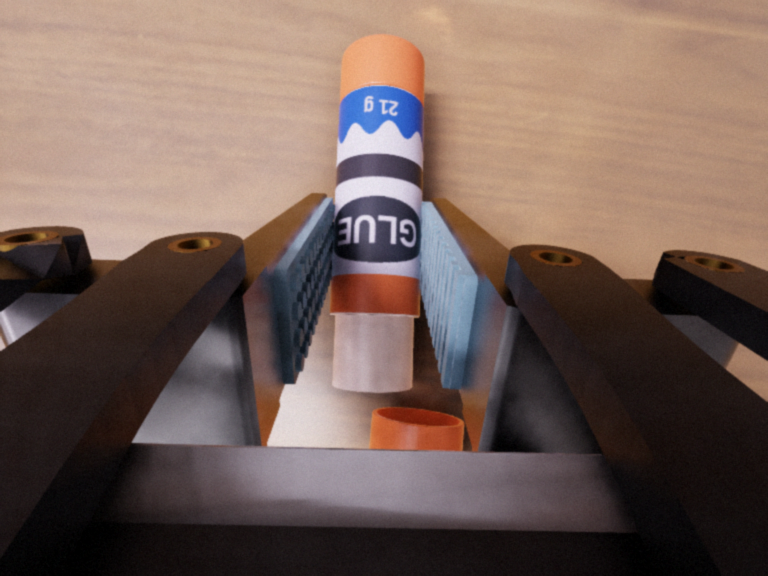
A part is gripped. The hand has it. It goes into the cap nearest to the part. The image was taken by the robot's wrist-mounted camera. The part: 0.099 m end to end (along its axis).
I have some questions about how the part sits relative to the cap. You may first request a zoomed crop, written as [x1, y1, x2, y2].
[210, 80, 630, 500]
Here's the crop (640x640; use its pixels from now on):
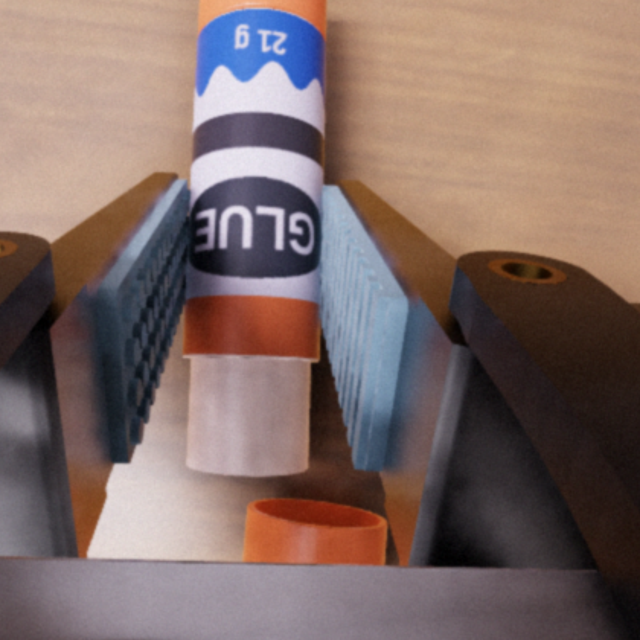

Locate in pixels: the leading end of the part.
[247, 465]

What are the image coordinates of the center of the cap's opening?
[316, 512]

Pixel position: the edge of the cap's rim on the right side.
[379, 519]

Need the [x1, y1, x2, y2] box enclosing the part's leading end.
[186, 456, 307, 476]

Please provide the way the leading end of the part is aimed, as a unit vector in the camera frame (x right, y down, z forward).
[-0.03, 0.99, -0.10]

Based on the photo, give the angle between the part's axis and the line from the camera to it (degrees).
81 degrees

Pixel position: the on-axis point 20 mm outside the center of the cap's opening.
[325, 404]

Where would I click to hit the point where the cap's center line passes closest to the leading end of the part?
[320, 472]

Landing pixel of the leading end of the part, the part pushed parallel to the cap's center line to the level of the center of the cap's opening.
[243, 505]

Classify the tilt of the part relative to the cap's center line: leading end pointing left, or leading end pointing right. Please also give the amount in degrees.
right, 4 degrees

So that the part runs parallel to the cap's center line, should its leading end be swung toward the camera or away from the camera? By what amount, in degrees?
toward, 3 degrees

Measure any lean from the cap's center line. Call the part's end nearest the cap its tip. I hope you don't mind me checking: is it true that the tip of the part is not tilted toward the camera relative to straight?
Yes
